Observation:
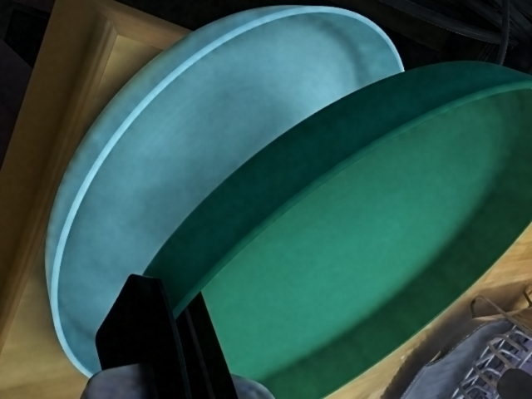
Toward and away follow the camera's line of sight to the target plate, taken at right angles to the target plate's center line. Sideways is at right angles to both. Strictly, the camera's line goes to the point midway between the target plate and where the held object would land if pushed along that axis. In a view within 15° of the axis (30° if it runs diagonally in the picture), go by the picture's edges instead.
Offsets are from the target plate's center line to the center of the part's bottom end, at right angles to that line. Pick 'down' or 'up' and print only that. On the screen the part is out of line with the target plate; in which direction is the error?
up

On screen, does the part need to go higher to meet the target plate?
No

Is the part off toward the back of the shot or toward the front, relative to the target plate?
Toward the front

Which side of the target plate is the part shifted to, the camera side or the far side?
The camera side, 9.9 mm.

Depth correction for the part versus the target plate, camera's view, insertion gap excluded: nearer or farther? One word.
farther

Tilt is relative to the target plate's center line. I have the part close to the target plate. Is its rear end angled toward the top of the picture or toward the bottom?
Bottom

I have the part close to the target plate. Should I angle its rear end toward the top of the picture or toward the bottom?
Top

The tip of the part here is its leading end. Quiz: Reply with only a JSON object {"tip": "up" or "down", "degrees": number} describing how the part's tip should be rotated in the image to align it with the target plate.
{"tip": "down", "degrees": 12.0}
